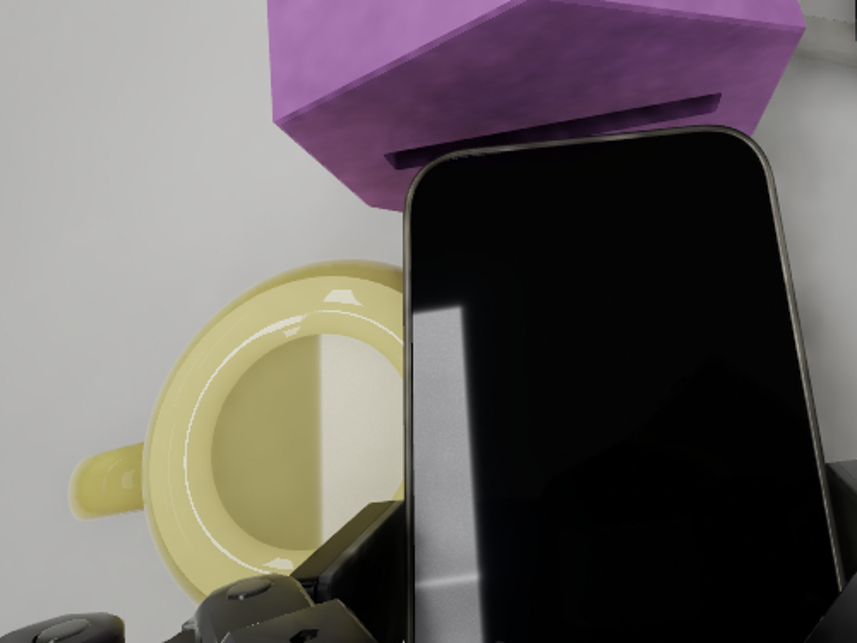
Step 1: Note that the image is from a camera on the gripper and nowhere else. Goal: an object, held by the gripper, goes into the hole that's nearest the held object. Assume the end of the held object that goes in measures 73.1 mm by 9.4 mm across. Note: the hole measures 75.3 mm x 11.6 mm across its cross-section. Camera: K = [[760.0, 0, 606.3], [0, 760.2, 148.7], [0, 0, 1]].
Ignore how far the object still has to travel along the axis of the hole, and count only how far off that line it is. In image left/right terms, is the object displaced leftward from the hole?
No

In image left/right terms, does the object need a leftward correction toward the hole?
Yes

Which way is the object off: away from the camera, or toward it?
toward

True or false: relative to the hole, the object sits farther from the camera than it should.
False

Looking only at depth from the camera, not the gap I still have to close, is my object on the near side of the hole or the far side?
It's on the near side.

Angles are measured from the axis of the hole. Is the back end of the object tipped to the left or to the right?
left

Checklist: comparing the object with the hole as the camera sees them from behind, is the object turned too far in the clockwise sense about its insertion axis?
No

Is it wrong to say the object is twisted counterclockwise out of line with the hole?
No

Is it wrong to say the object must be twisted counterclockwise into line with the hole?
Yes
